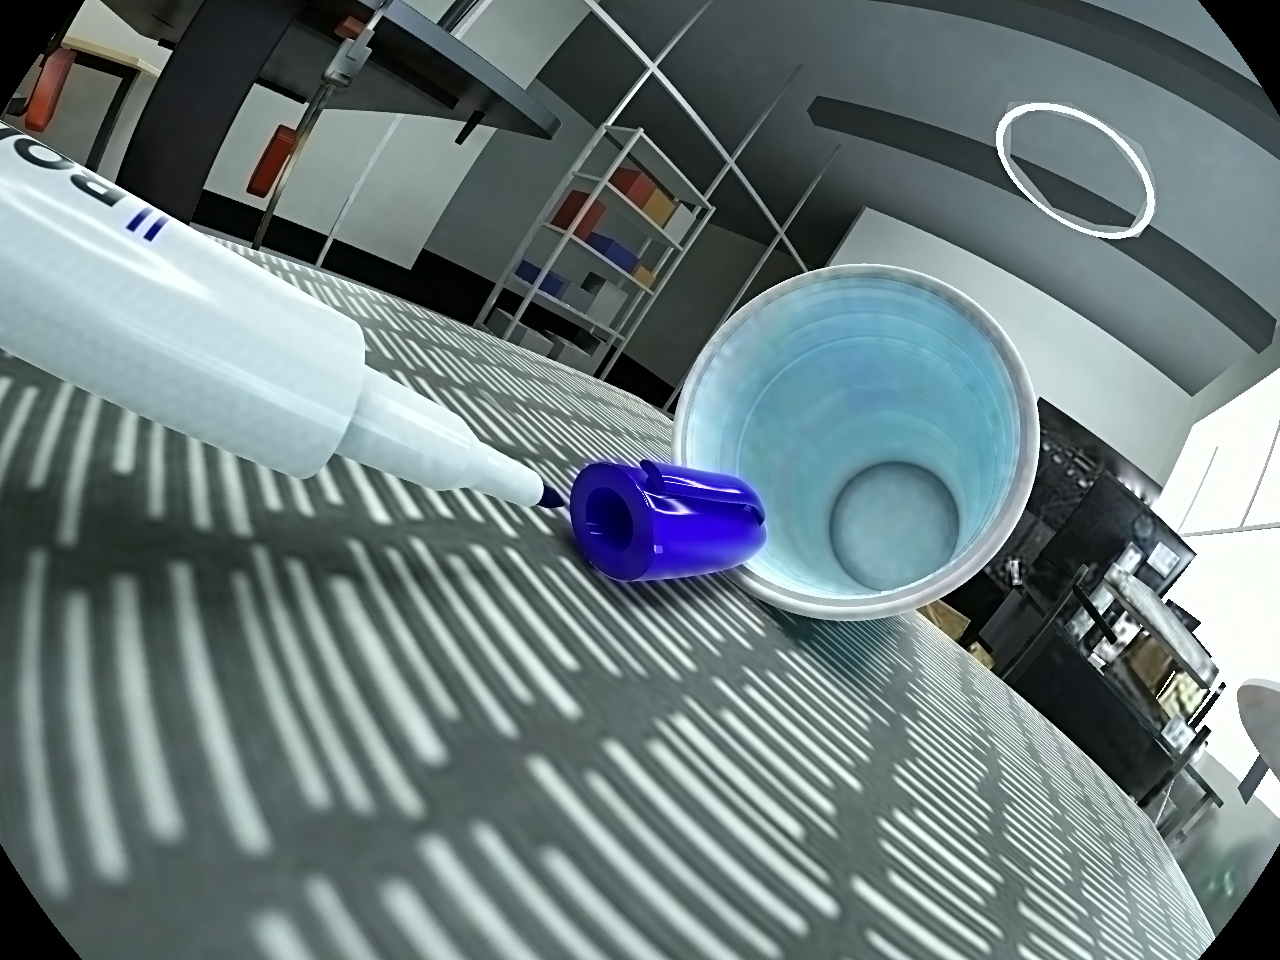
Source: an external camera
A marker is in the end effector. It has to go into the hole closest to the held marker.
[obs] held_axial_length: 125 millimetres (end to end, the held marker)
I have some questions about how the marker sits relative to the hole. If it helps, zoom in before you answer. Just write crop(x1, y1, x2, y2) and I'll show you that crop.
crop(400, 300, 810, 710)
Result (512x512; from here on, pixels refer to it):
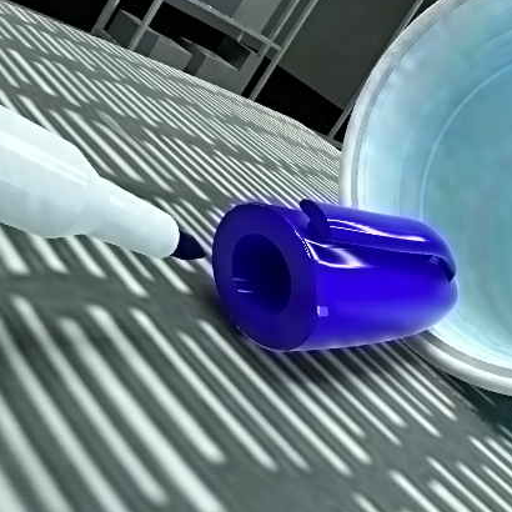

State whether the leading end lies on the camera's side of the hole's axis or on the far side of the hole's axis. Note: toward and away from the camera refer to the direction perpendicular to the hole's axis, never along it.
Camera's side

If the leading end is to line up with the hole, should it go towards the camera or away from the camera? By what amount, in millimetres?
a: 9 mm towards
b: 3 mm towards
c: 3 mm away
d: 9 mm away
c

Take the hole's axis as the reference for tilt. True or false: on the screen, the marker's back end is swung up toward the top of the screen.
True

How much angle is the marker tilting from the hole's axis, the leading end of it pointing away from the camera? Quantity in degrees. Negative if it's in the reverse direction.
8

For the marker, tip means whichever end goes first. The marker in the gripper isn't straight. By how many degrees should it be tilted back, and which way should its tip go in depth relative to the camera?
8°, tip toward the camera
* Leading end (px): (204, 254)
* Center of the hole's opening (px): (261, 274)
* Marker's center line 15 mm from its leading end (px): (111, 214)
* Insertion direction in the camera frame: [0.62, 0.11, 0.78]
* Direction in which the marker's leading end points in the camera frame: [0.48, 0.29, 0.83]
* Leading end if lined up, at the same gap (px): (185, 268)
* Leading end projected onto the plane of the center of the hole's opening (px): (279, 262)
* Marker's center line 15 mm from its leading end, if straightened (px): (93, 241)
